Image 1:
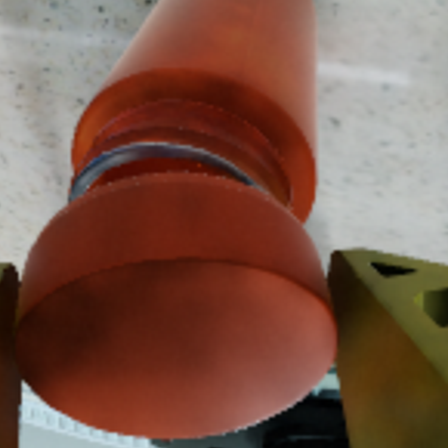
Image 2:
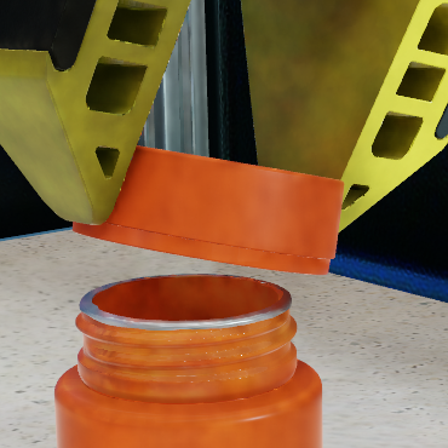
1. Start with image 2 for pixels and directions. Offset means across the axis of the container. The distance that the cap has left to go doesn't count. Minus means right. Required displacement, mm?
3 mm
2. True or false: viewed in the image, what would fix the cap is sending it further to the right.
False
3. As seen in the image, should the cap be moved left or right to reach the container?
Left
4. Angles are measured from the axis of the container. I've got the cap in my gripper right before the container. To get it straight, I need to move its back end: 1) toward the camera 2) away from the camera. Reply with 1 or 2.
1
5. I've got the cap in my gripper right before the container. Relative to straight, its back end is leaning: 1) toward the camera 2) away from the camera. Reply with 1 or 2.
2
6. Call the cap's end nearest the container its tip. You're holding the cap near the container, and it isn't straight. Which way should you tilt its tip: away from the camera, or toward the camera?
away
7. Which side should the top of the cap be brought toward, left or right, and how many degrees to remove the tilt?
Left, 11°
